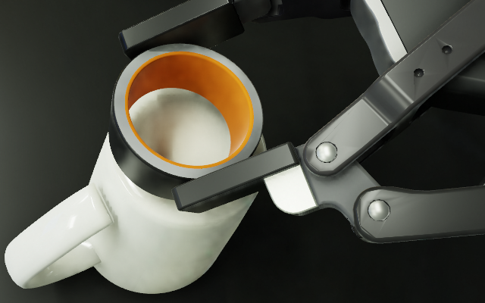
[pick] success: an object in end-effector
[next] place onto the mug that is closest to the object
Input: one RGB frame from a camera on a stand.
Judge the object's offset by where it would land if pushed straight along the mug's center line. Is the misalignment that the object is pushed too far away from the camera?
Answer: No
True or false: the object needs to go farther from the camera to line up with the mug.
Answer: True
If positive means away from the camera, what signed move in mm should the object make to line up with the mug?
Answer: +3.9 mm
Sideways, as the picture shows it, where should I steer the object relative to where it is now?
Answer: Further right
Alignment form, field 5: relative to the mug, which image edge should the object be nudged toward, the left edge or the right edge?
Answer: Right edge
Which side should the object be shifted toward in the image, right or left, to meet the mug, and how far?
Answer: Right, 6.0 mm
